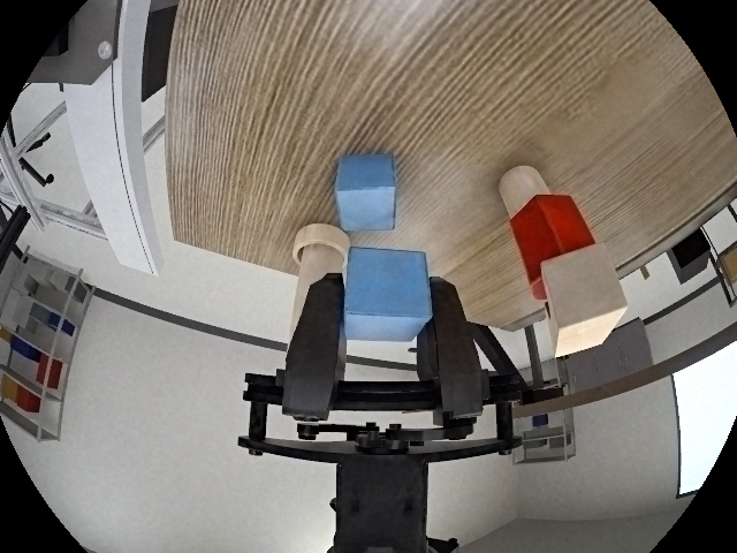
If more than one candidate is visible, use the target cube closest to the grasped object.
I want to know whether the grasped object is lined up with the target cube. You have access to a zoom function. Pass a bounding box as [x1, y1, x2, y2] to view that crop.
[260, 160, 470, 370]
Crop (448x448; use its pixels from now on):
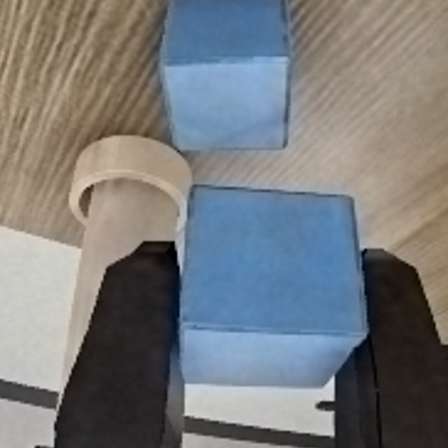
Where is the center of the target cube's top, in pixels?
(228, 109)
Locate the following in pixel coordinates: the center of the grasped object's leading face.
(261, 233)
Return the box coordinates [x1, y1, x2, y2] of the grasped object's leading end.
[183, 181, 355, 273]
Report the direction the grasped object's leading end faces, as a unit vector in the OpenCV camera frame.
[0.02, -0.86, 0.51]
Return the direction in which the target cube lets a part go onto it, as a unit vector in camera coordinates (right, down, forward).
[0.02, -0.86, 0.52]
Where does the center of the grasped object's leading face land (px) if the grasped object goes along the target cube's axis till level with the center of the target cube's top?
(260, 108)
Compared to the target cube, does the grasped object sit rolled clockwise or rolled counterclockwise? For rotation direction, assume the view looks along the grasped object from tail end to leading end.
clockwise
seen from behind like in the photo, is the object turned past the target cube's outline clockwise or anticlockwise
clockwise
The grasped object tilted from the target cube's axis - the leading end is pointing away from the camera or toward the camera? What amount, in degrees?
toward, 1°
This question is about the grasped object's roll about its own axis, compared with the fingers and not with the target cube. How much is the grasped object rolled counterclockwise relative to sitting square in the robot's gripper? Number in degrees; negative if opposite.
-7
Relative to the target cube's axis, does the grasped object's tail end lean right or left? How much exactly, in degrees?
0°
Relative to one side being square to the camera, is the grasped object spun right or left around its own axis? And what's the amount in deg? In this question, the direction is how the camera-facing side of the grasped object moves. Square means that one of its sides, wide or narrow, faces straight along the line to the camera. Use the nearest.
right, 8°
